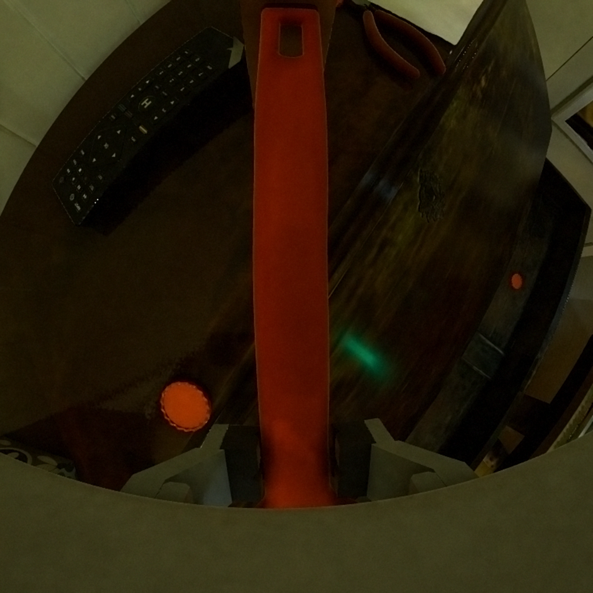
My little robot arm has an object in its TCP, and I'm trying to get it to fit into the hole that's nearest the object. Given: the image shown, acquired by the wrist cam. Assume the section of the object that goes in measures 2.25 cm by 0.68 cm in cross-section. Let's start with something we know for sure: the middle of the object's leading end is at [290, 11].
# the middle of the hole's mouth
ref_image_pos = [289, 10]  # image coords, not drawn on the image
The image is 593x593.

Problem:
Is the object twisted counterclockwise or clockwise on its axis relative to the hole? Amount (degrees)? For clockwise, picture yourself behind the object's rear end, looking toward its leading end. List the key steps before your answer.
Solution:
Across its leading end, its midline runs from [262, 11] to [318, 13]
Matched to the hole, that would run from [262, 11] to [318, 12]
So it's rolled about 2° clockwise
So: Clockwise, 2°
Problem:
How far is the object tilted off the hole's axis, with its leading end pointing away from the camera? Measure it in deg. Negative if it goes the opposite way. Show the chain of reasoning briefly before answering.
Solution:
Leading end at [290, 11]
50 mm back along its center line: [291, 98]
If it were straight, that would be at [292, 97]
The difference has a component of 1.0 px away from the camera
At about 1.88 px/mm, that's 1.0 / 1.88 = 0.5 mm
Its rear end leans asin(0.5 / 50) = 1° that way, so its leading end points toward the camera
So: -1
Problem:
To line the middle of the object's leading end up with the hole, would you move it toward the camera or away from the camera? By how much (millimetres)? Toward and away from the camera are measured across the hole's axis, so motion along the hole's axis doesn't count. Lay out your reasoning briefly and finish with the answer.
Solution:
Leading end at [290, 11], hole at [289, 10]
Gap along the axis ≈ 7.7 mm
Pushed straight in, it lands at [290, 2]
Its miss has a component of 7.7 px toward the camera
Scale that way ≈ 1.73 px/mm
Offset = 7.7 / 1.73 = 4.5 mm
So: Away, 4.5 mm
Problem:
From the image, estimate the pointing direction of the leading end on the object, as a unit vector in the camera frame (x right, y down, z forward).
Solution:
[-0.02, -1.00, 0.01]
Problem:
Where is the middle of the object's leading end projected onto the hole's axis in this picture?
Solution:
[289, 19]
